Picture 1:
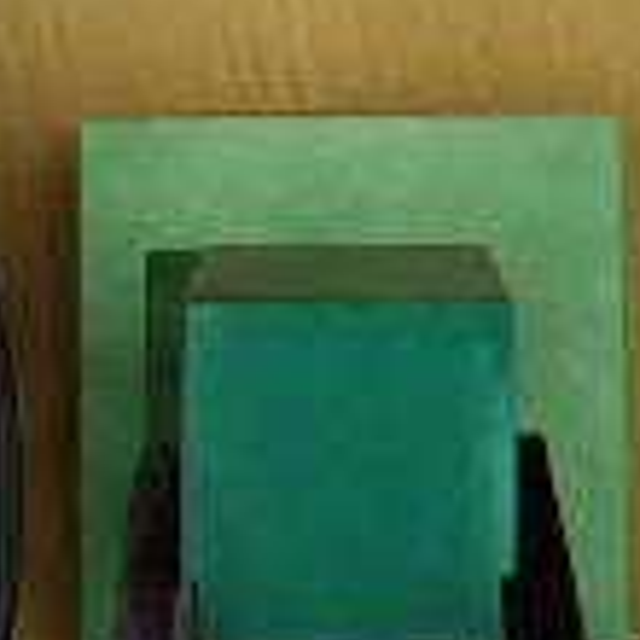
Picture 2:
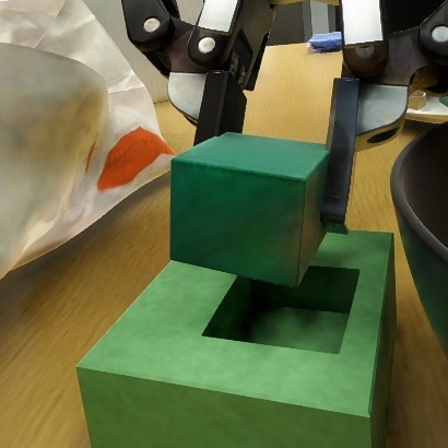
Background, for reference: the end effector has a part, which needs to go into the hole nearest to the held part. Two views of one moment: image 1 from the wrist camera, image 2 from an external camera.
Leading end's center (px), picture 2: (254, 245)
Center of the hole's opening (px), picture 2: (286, 299)
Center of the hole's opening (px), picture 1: (285, 401)
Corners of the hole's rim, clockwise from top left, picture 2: (247, 260), (360, 269), (341, 355), (199, 335)
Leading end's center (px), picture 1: (350, 399)
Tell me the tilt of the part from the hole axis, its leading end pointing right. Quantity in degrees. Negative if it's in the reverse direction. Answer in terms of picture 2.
-8.9
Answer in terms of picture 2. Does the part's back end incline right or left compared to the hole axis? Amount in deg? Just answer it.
Right, 8.9 degrees
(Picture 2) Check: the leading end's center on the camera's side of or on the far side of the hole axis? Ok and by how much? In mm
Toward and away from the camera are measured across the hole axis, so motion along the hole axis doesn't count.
Camera's side, 2 mm
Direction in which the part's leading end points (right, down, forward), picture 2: [-0.06, 0.98, 0.18]
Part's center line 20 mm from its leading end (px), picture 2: (259, 168)
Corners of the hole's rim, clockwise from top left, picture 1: (142, 248), (423, 243), (427, 552), (144, 562)
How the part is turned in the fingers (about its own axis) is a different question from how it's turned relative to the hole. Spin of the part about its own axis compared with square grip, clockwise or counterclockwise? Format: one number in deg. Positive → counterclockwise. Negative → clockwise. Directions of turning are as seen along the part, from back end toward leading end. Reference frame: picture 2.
-2.8
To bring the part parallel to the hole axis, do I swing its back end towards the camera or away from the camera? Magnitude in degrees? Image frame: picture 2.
Towards, 2.8 degrees
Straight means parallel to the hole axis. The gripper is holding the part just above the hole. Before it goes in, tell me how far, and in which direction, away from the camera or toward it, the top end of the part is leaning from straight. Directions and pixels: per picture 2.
2.8 degrees, away from the camera
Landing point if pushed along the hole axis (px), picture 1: (335, 368)
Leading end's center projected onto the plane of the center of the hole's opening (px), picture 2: (260, 305)
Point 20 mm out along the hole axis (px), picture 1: (297, 442)
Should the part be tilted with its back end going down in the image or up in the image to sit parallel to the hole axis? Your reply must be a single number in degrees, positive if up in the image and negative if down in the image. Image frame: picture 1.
+5.5
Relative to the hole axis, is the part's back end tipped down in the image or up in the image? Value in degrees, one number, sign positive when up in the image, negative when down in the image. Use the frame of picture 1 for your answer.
-5.5
